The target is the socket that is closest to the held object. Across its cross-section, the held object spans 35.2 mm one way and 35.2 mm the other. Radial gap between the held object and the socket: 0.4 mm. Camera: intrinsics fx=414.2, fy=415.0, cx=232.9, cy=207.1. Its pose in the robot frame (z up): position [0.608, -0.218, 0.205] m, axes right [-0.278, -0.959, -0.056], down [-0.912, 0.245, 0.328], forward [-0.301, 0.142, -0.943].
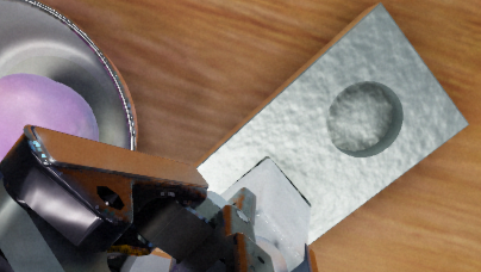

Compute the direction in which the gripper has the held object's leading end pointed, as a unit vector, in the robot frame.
[0.02, -0.09, -1.00]

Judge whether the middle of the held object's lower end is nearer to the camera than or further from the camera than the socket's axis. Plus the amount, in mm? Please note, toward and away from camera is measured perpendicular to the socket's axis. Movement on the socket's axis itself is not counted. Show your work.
Leading end at x=263, y=203, socket at x=263, y=203
Gap along the axis ≈ 3.5 mm
Pushed straight in, it lands at x=263, y=201
Its miss has a component of 1.4 px nearer to the camera
Scale that way ≈ 1.84 px/mm
Offset = 1.4 / 1.84 = 0.8 mm
=> Nearer, 0.8 mm

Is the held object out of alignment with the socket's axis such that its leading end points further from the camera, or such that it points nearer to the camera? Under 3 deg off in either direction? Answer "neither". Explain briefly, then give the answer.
Leading end at x=263, y=203
30 mm back along its center line: x=259, y=228
If it were straight, that would be at x=264, y=225
The difference has a component of 2.7 px further from the camera
At about 2.11 px/mm, that's 2.7 / 2.11 = 1.3 mm
Its tail end leans asin(1.3 / 30) = 2° that way, so its leading end points nearer to the camera
=> neither

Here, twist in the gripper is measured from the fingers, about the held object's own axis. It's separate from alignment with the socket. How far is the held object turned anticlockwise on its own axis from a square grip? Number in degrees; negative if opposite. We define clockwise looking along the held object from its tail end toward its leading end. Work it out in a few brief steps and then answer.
Across its leading end, its midline runs from x=241, y=177 to x=284, y=229
Square in the fingers, that would run from x=238, y=180 to x=287, y=226
So it's rolled about 7° clockwise
=> -7

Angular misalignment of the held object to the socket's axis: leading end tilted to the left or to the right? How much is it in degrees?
Right, 4 deg

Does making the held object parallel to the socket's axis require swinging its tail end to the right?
Yes

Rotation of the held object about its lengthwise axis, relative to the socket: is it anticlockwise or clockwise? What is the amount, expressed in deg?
Clockwise, 2 deg

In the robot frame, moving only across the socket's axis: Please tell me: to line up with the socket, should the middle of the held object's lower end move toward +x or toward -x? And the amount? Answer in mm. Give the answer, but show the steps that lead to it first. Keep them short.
Move to the right ≈ 0.0 mm, along [-0.22, -0.98, 0.00]
Move further from the camera ≈ 0.8 mm, along [-0.98, 0.22, 0.00]
x: 0.0 × -0.22 + 0.8 × -0.98 = -0.8 mm
=> -x, 0.8 mm

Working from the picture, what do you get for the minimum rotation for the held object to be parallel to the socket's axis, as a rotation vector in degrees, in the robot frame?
[5, 1, 0]

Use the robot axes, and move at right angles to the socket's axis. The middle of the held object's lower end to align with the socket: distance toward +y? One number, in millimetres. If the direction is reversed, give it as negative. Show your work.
Move to the right ≈ 0.0 mm, along [-0.22, -0.98, 0.00]
Move further from the camera ≈ 0.8 mm, along [-0.98, 0.22, 0.00]
y: 0.0 × -0.98 + 0.8 × 0.22 = 0.2 mm
=> 0.2
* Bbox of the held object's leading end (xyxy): [215, 156, 312, 247]
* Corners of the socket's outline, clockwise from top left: x=214, y=199, x=267, y=154, x=313, y=206, x=260, y=248
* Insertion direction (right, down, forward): [0.06, -0.33, 0.94]
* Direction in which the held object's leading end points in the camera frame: [0.13, -0.37, 0.92]
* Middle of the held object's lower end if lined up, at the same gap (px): x=263, y=205
